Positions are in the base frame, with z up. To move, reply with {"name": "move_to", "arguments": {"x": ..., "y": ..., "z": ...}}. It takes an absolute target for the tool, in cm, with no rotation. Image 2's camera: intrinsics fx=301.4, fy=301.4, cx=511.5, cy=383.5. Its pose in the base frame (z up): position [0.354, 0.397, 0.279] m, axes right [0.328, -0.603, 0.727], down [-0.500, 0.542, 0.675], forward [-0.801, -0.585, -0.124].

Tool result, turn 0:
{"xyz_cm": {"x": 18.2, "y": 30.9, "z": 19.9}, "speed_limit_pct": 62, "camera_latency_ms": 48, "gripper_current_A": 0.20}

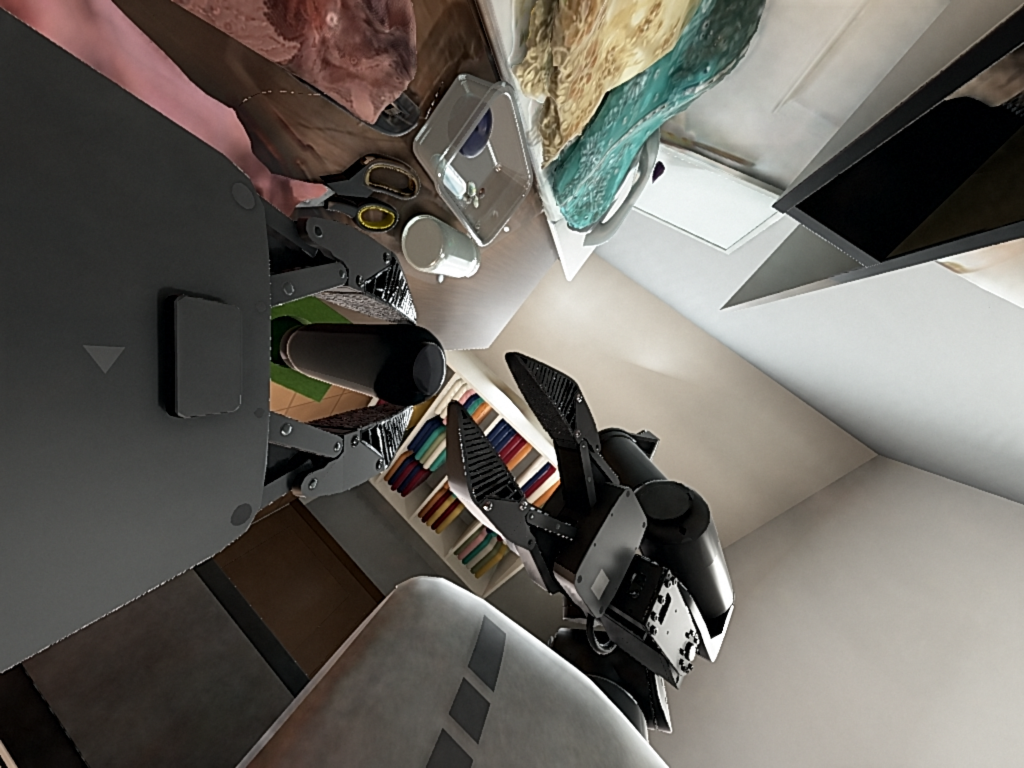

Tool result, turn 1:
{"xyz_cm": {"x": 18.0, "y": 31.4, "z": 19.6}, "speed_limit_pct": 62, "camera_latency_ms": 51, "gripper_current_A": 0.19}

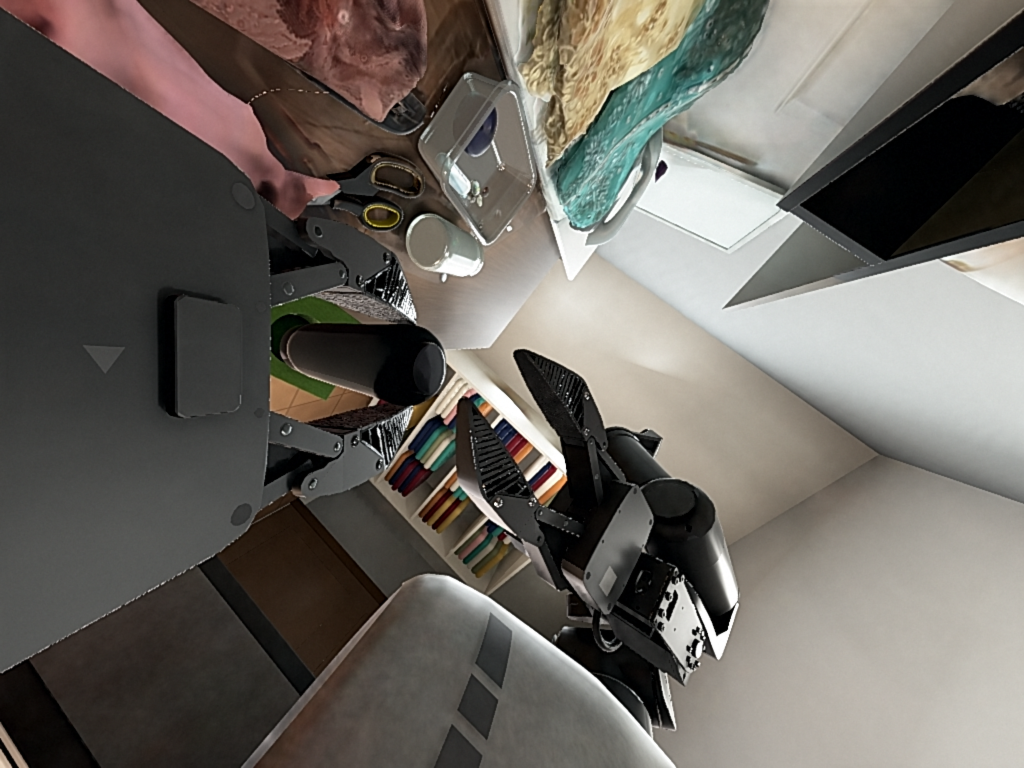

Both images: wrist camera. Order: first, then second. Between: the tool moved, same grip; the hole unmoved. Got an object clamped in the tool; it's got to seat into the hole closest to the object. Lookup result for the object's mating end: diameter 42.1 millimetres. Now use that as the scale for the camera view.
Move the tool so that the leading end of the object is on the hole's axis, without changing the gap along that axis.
{"name": "move_to", "arguments": {"x": 18.3, "y": 31.0, "z": 19.3}}

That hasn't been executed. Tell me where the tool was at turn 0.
{"x": 18.2, "y": 30.9, "z": 19.9}

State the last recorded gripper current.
0.19 A

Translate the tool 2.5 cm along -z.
{"name": "move_to", "arguments": {"x": 18.0, "y": 31.4, "z": 17.1}}
